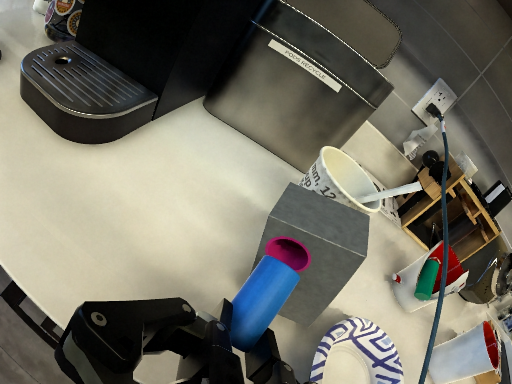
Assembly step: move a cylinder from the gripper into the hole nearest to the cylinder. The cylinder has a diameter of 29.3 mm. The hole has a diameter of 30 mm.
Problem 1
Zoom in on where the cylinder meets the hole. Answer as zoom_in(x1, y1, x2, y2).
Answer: zoom_in(210, 230, 350, 370)
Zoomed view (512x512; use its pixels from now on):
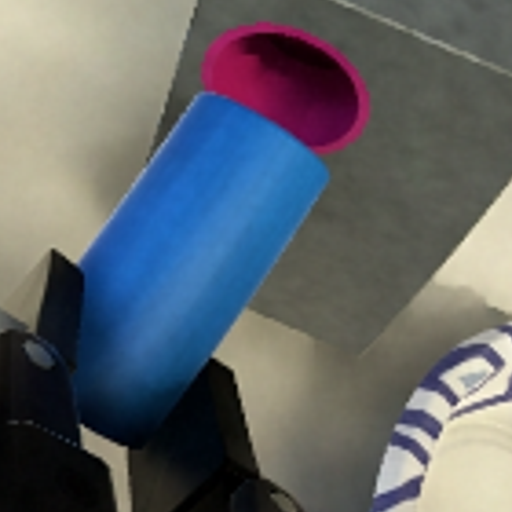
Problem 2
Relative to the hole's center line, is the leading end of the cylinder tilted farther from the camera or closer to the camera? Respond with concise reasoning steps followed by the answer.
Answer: If it were straight, the cylinder would be seen about 49° from end-on
It's seen about 79° from end-on
Its tail end leans 79 - 49 = 30° farther from the camera, so its leading end points closer to the camera
Answer: closer
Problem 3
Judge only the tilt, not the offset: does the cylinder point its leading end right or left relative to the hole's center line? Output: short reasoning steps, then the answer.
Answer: Leading end at (264, 134)
50 mm back along its center line: (108, 357)
If it were straight, that would be at (155, 353)
The difference has a component of 42.2 px left
At about 6.08 px/mm, that's 42.2 / 6.08 = 6.9 mm
Its tail end leans asin(6.9 / 50) = 8° that way, so its leading end points right
Answer: right
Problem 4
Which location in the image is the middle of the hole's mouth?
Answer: (283, 93)
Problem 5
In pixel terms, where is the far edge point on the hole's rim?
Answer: (262, 138)
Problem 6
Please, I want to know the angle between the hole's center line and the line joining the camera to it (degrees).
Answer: 46 degrees
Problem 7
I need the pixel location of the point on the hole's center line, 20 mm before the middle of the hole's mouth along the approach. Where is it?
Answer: (249, 166)
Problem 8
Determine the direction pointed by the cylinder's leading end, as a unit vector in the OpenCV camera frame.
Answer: [0.56, -0.74, 0.37]
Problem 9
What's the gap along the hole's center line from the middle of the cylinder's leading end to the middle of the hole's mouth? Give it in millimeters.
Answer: 11.4 mm
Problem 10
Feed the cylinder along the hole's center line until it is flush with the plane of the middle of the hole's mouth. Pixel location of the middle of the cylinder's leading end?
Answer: (283, 94)
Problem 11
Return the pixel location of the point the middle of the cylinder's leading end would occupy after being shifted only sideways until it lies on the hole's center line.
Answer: (264, 133)
